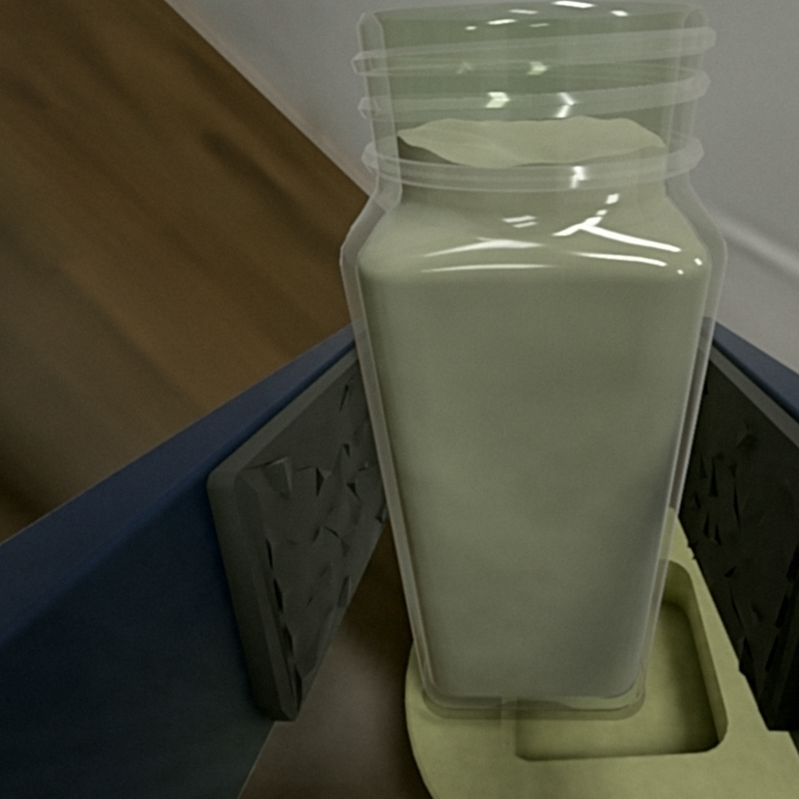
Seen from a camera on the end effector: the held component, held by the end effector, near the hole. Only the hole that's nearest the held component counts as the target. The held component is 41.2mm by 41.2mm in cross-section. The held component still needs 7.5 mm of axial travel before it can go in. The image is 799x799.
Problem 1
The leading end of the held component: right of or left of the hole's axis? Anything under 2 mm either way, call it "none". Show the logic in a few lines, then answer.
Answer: Leading end at (532, 622), hole at (603, 647)
Gap along the axis ≈ 7.5 mm
Pushed straight in, it lands at (537, 641)
Its miss has a component of 62.6 px left
Scale that way ≈ 4.76 px/mm
Offset = 62.6 / 4.76 = 13.2 mm
Answer: left
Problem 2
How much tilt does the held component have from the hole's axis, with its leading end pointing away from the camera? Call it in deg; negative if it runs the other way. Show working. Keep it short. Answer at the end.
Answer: If it were straight, the held component would be seen about 33° from end-on
It's seen about 37° from end-on
Its tail end leans 37 - 33 = 4° away from the camera, so its leading end points towards the camera
Answer: -4
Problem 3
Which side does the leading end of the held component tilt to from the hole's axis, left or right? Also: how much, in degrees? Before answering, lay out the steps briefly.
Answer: Leading end at (532, 622)
50 mm back along its center line: (532, 415)
If it were straight, that would be at (480, 438)
The difference has a component of 54.1 px right
At about 6.61 px/mm, that's 54.1 / 6.61 = 8.2 mm
Its tail end leans asin(8.2 / 50) = 9° that way, so its leading end points left
Answer: left, 9°
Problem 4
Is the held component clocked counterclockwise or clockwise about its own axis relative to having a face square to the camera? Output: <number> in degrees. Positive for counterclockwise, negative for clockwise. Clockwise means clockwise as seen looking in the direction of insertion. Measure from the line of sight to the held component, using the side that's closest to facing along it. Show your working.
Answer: Across its leading end, its midline runs from (432, 621) to (633, 622)
Square to the camera, that would run from (432, 621) to (633, 622)
So it's rolled about 0°
Answer: 0
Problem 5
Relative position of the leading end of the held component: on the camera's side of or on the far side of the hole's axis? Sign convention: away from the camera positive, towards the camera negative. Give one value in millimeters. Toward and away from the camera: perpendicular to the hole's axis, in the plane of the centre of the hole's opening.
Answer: +4.5
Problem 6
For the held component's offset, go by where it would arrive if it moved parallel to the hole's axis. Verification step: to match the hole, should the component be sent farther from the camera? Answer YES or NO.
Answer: NO
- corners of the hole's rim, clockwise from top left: (506, 572), (685, 556), (736, 751), (499, 763)
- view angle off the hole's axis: 29°
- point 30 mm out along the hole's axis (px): (590, 558)
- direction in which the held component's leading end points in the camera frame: [0.02, 0.82, 0.57]
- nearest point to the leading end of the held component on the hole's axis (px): (600, 628)
